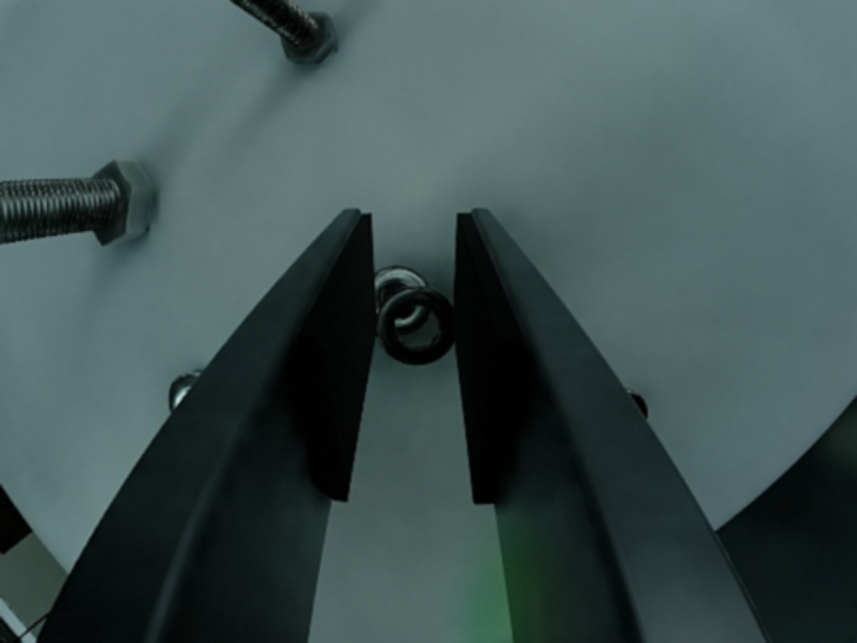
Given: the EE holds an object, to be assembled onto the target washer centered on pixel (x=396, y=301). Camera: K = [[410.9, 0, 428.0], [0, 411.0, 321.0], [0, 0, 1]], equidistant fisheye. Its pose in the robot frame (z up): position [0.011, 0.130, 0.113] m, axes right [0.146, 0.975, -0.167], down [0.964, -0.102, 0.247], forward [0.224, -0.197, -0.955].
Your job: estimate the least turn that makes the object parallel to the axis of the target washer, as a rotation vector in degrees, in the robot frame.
[10, -2, 0]

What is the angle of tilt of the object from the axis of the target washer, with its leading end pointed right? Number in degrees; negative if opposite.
-10

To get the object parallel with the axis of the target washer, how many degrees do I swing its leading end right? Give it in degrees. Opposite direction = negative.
10

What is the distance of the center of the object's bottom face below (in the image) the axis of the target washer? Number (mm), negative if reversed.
2.6

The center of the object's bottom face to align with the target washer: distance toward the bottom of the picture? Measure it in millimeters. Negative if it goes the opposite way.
-2.6

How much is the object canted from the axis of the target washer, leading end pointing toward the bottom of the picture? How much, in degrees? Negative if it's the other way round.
0

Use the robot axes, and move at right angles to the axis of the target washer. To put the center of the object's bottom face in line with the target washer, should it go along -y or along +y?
-y

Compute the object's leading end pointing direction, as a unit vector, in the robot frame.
[-0.03, -0.17, -0.98]

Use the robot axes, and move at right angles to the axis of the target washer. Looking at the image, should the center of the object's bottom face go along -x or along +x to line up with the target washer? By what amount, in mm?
3.9 mm -x
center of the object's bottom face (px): (416, 325)
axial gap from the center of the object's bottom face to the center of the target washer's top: 14.5 mm
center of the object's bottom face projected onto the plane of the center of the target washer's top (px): (426, 311)
